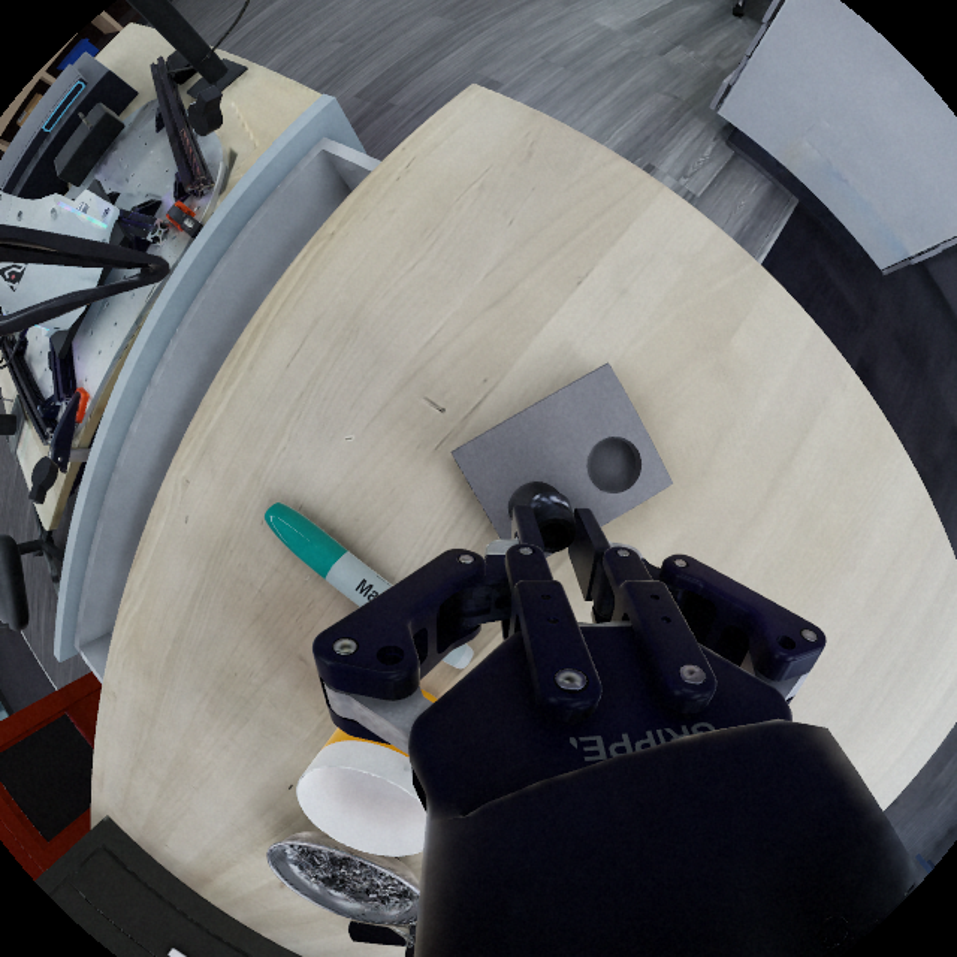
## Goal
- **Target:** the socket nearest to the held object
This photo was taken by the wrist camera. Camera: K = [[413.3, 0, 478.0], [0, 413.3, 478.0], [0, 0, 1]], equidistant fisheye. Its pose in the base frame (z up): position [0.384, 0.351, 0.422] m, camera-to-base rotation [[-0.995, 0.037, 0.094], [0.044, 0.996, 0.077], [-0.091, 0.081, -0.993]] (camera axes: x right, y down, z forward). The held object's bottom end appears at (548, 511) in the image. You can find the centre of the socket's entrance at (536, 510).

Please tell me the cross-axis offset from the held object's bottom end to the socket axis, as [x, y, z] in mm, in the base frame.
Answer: [5.1, 0.6, 0.0]

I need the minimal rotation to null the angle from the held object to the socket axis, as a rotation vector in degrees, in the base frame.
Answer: [28, 2, 0]

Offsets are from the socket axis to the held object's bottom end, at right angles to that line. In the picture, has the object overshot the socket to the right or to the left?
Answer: It has overshot to the right.

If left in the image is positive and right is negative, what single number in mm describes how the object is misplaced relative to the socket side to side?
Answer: -5.1 mm

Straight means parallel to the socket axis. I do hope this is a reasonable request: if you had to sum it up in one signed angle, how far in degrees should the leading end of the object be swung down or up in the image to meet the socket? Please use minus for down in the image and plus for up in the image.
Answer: -27°

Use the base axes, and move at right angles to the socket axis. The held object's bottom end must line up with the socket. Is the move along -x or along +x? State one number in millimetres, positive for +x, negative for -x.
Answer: 5.1

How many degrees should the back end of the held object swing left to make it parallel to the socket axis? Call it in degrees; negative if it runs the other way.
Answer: 3

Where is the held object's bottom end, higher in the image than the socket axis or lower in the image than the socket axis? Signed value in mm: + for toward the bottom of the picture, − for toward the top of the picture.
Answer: -0.9
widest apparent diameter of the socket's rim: 58 px
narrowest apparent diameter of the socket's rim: 56 px
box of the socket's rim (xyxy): [507, 481, 564, 537]
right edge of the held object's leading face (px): (571, 510)
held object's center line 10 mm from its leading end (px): (551, 525)
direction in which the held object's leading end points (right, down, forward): [0.03, -0.53, 0.85]
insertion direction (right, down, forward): [0.09, -0.08, 0.99]
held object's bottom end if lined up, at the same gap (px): (536, 512)
